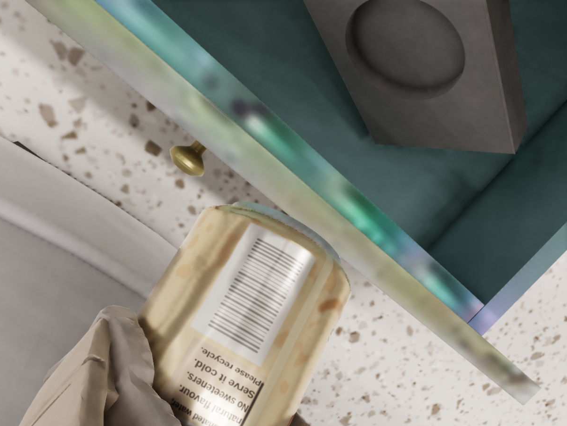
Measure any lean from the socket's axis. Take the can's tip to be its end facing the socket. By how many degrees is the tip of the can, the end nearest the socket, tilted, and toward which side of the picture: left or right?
3.3° to the left
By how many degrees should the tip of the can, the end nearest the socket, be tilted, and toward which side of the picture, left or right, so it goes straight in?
3.3° to the right
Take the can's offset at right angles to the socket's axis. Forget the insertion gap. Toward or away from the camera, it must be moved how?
Away from the camera
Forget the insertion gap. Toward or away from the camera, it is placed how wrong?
Too much toward the camera
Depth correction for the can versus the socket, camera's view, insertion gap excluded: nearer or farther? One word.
farther
